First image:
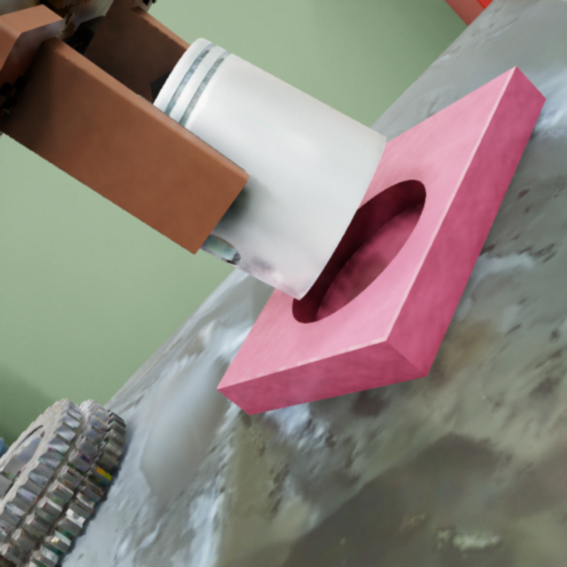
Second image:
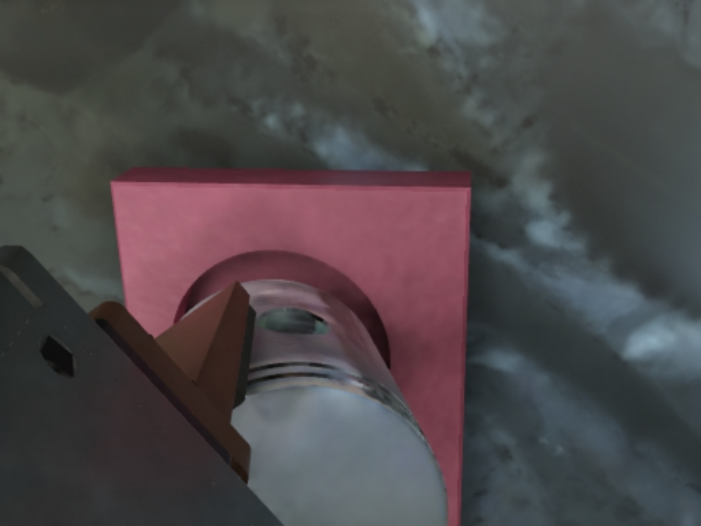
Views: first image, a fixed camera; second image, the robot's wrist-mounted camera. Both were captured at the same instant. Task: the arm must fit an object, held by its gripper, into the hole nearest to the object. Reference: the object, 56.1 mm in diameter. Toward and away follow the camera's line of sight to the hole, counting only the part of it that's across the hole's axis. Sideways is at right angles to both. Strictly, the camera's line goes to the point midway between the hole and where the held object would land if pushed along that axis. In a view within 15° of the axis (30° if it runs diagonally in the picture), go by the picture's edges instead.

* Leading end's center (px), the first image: (340, 218)
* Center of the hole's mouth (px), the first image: (356, 249)
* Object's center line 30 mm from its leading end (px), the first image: (253, 172)
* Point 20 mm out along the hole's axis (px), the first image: (309, 207)
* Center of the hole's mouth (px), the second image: (279, 355)
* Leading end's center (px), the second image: (269, 388)
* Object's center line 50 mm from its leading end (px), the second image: (289, 496)
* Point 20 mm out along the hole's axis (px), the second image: (261, 393)
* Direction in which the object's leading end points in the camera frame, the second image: [-0.17, -0.27, 0.95]
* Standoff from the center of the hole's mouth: 10 mm
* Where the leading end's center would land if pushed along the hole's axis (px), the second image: (277, 370)
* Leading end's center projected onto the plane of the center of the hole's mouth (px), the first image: (362, 239)

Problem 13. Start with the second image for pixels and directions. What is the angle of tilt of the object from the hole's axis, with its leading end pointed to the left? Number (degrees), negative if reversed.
14

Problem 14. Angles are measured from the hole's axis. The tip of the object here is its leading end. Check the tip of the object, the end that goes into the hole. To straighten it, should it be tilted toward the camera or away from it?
Toward the camera

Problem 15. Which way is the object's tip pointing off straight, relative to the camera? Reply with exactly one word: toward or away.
away

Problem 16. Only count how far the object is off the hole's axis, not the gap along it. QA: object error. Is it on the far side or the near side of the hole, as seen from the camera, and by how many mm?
Far side, 4 mm
